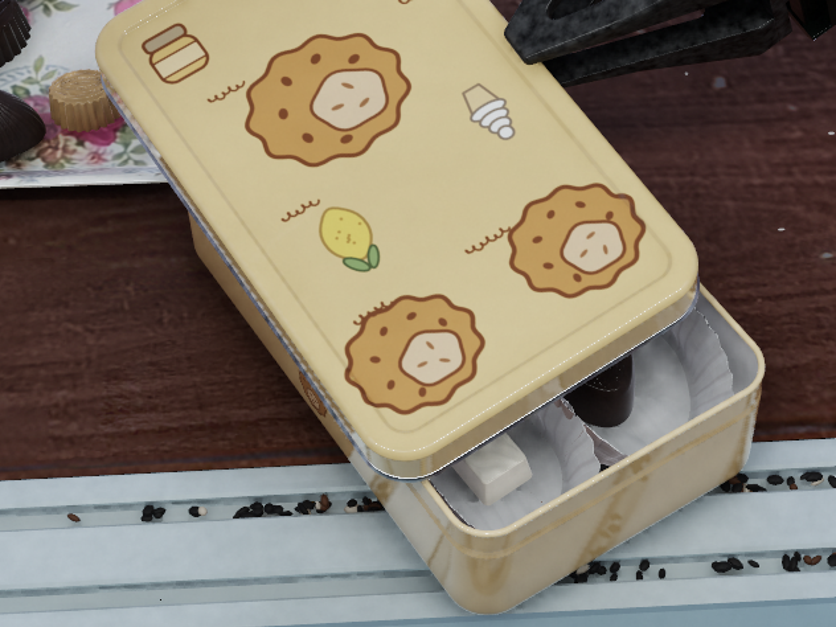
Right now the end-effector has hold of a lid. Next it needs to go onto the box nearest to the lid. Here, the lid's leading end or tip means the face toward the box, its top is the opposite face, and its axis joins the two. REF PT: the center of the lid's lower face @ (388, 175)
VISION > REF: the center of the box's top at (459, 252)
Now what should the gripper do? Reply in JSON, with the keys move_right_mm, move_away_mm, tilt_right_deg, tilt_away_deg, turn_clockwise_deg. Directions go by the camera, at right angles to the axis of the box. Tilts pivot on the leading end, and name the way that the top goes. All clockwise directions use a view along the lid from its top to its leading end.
{"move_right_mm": 22.1, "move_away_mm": -20.7, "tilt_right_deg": 3, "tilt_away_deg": 8, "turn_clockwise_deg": 0}
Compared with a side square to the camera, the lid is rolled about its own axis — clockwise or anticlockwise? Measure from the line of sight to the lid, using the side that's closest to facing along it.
Anticlockwise
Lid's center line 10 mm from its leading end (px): (385, 158)
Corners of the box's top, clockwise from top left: (162, 141), (448, 2), (785, 373), (474, 553)
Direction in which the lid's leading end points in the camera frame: [0.08, 0.46, 0.88]
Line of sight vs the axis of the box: 37°
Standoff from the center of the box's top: 15.1 mm
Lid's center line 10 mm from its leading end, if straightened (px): (387, 155)
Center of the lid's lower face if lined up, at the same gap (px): (459, 223)
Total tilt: 9°
